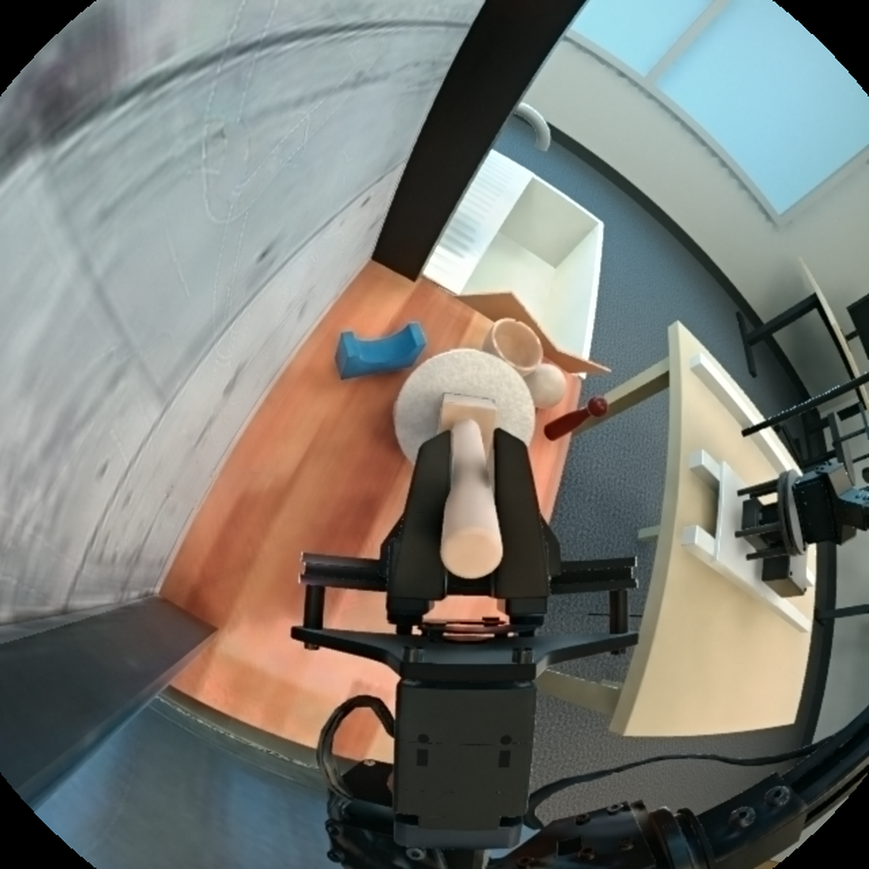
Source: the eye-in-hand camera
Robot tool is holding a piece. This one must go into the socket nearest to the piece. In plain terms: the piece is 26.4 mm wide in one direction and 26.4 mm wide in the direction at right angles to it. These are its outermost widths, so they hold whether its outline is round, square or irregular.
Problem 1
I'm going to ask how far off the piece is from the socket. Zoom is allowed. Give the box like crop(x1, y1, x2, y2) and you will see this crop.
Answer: crop(410, 360, 550, 500)
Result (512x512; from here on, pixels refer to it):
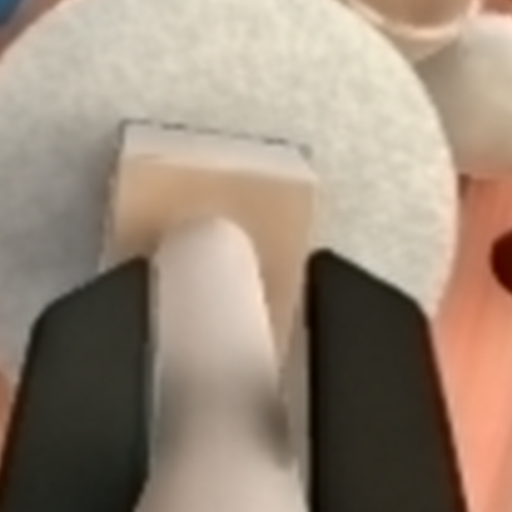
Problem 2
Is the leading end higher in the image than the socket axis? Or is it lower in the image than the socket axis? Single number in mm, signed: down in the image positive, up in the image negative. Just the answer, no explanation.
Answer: -1.7
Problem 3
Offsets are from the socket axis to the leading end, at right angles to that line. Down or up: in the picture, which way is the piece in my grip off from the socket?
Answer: up
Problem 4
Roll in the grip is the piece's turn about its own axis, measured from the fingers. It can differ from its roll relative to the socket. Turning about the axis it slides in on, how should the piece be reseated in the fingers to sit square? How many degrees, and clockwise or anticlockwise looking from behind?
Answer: 8 degrees anticlockwise
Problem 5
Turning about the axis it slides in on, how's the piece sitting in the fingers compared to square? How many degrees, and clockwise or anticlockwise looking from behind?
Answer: 8 degrees clockwise
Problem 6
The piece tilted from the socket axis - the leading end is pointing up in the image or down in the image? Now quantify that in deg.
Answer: down, 1°
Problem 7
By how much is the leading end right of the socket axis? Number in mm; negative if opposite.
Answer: -0.6
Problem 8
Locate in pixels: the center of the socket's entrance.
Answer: (202, 226)
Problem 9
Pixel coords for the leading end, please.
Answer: (199, 217)
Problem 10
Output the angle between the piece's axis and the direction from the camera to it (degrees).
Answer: 11°
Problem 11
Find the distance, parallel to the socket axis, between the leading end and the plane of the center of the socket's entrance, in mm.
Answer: Unclear from nearly end-on: probably 0 to 18 mm. A look from the side would settle it.
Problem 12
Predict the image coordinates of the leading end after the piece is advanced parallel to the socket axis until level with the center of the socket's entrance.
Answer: (198, 215)
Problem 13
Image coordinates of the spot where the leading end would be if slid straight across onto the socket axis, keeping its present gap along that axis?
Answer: (202, 228)
